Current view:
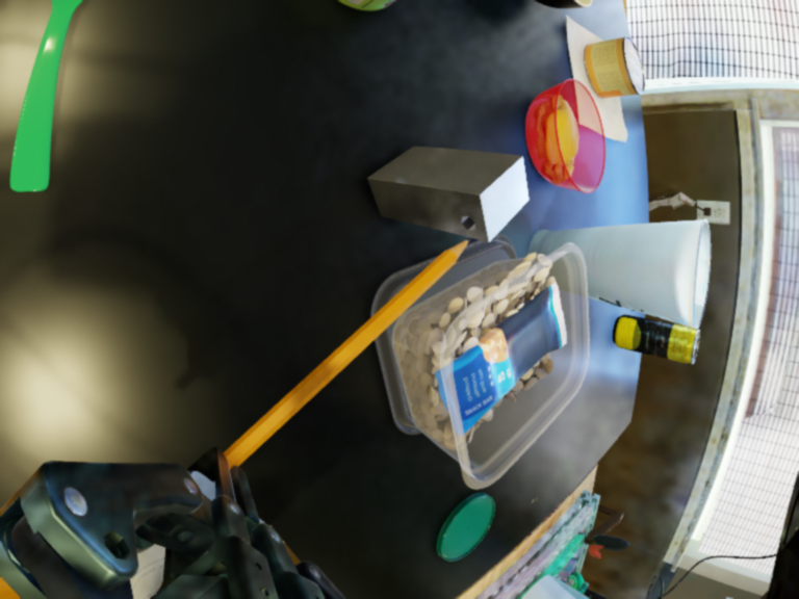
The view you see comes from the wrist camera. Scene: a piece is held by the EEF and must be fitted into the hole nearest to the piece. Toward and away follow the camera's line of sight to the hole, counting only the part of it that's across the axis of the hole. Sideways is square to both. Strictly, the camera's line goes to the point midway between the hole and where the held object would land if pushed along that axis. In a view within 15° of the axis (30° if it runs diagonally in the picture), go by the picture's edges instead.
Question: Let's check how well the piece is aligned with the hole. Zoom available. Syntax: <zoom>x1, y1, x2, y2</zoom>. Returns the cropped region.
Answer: <zoom>410, 190, 530, 310</zoom>
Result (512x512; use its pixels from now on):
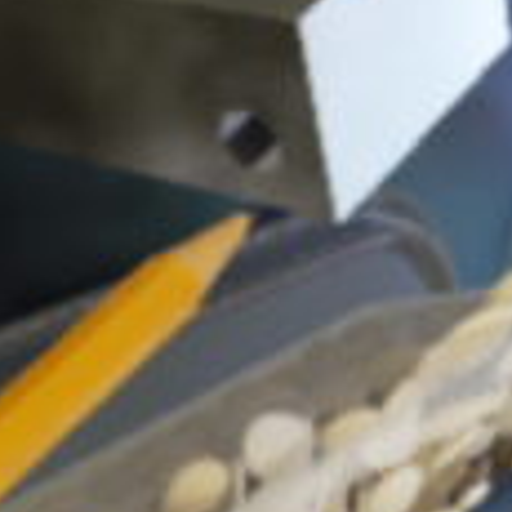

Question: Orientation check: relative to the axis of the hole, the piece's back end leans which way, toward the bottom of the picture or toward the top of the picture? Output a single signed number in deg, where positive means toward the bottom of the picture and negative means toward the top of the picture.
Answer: -2

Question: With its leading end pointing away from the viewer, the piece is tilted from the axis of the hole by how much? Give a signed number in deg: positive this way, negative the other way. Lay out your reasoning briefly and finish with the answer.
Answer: Leading end at [257, 205]
30 mm back along its center line: [97, 354]
If it were straight, that would be at [106, 356]
The difference has a component of 5.7 px away from the viewer
At about 4.68 px/mm, that's 5.7 / 4.68 = 1.2 mm
Its back end leans asin(1.2 / 30) = 2° that way, so its leading end points toward the viewer
Final answer: -2

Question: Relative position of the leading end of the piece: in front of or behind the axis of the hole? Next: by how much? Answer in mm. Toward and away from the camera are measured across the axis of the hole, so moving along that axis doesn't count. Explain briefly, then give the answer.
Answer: Leading end at [257, 205], hole at [250, 141]
Gap along the axis ≈ 13.6 mm
Pushed straight in, it lands at [317, 145]
Its miss has a component of 45.2 px toward the viewer
Scale that way ≈ 5.1 px/mm
Offset = 45.2 / 5.1 = 8.9 mm
Final answer: 8.9 mm in front

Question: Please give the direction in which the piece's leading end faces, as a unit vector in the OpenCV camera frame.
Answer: [0.68, -0.62, 0.39]

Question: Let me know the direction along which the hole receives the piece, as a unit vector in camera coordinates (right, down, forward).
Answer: [0.65, -0.63, 0.42]

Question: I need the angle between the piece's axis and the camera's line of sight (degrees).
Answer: 54

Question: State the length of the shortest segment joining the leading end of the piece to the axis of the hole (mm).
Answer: 10.9
